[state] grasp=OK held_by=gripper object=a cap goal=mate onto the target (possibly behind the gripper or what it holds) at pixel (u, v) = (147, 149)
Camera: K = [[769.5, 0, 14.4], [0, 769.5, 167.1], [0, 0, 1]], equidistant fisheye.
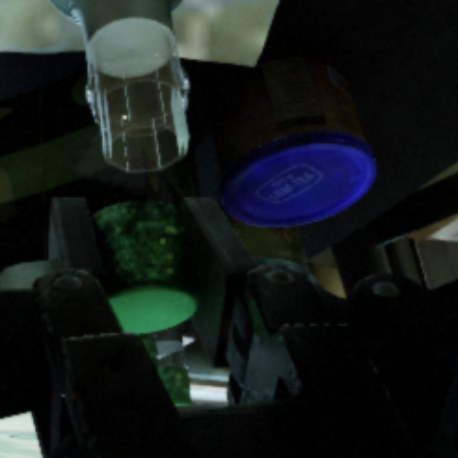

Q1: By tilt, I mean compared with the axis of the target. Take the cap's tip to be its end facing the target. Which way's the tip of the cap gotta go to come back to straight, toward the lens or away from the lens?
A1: Toward
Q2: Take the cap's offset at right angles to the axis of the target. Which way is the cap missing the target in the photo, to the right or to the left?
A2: It's missing it to the left.
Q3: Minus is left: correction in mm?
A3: 5.4 mm
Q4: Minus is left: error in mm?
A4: -5.4 mm
